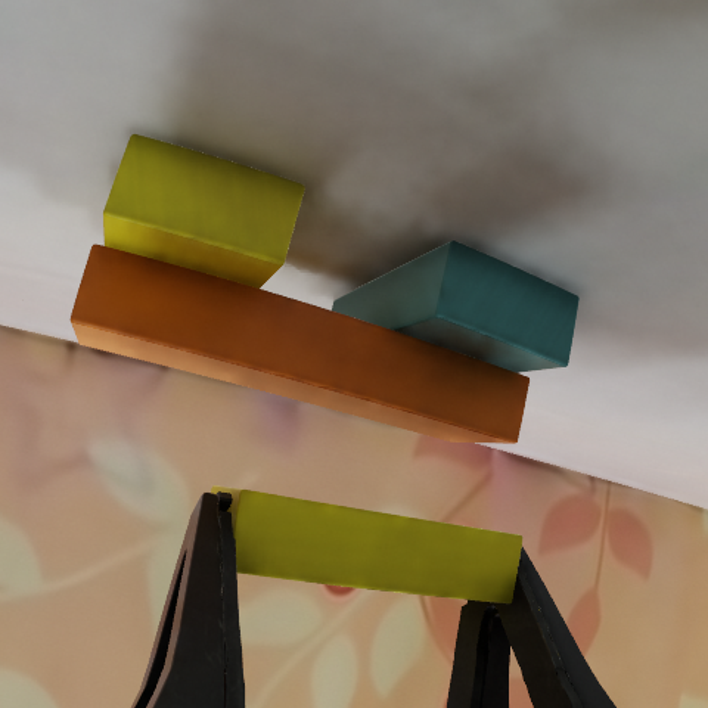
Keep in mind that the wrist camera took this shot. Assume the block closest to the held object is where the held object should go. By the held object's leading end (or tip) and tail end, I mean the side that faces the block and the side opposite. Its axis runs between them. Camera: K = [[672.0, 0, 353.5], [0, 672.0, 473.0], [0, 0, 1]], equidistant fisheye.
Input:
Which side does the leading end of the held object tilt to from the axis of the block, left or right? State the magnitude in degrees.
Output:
3 degrees left
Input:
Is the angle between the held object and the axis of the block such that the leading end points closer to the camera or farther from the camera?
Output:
farther
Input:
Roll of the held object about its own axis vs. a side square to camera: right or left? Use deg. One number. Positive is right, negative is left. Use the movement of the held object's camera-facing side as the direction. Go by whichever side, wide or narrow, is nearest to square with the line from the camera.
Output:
23
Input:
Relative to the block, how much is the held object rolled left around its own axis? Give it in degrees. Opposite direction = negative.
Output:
-1
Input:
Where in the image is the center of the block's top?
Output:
(294, 390)
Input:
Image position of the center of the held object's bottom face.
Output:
(366, 510)
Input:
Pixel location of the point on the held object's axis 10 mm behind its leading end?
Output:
(358, 558)
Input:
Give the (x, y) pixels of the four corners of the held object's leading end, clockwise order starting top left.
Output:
(211, 484), (241, 488), (524, 535), (452, 525)
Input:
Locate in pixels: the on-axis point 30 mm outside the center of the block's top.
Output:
(259, 539)
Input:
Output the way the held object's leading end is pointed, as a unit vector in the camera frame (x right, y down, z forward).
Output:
[0.16, -0.99, 0.06]
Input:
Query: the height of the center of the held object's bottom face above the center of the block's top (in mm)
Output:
20
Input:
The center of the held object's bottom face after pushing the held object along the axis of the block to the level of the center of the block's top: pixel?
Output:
(387, 415)
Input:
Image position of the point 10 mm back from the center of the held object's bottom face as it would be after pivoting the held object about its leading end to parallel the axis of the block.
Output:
(355, 558)
